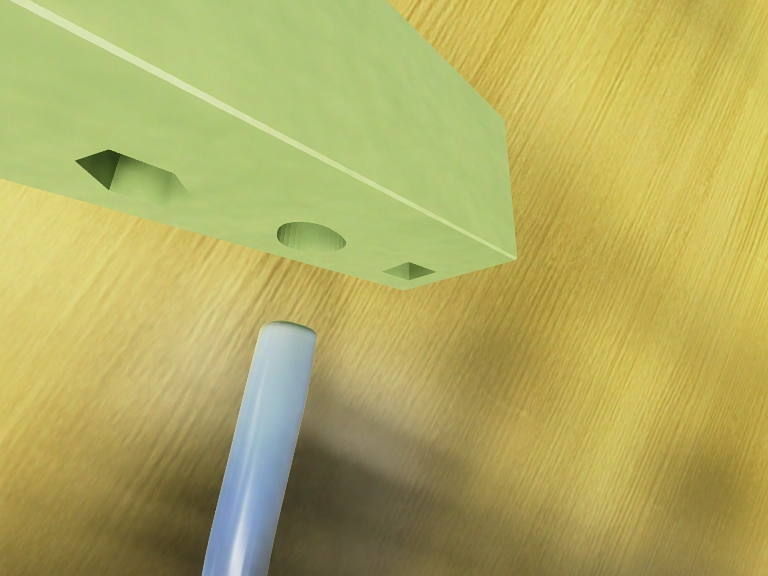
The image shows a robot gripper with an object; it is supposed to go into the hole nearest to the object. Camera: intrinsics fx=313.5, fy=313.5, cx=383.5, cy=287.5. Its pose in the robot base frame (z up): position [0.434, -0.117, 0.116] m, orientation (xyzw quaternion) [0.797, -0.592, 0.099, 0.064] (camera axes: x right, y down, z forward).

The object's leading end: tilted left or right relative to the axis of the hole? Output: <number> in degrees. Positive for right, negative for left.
+5
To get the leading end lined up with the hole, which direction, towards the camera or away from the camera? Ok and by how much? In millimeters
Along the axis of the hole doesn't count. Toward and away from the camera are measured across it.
towards, 10.2 mm
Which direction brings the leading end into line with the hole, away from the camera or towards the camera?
towards
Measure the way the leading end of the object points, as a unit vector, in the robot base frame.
[0.97, 0.11, -0.23]
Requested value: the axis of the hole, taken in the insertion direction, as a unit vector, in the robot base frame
[0.95, 0.19, -0.25]
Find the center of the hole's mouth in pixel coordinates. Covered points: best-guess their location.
[310, 239]
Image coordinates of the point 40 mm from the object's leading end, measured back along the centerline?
[253, 499]
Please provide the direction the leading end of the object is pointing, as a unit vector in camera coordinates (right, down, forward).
[0.12, -0.95, 0.28]
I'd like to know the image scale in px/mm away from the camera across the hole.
1.7
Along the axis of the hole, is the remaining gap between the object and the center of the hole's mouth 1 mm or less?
no
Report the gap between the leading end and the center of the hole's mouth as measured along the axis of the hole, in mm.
19.5 mm
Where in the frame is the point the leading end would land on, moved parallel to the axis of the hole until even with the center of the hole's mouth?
[298, 252]
